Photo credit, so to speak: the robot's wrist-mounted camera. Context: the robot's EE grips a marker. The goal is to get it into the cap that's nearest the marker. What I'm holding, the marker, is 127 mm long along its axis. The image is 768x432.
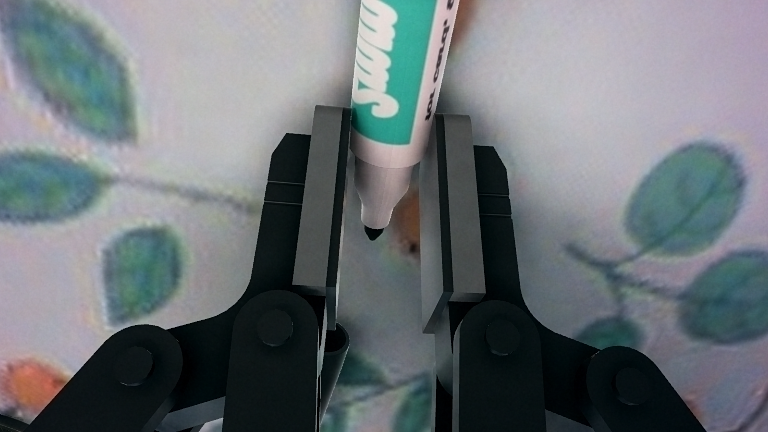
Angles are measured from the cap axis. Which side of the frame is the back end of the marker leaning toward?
Left

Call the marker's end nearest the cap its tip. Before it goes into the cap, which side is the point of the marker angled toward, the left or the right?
It's angled toward the right.

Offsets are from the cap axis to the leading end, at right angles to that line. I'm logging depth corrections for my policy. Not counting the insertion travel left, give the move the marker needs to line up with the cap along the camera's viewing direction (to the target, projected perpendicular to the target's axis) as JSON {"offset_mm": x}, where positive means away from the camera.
{"offset_mm": 2}

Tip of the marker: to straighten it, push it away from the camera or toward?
Toward

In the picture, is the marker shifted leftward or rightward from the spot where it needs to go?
It's shifted rightward.
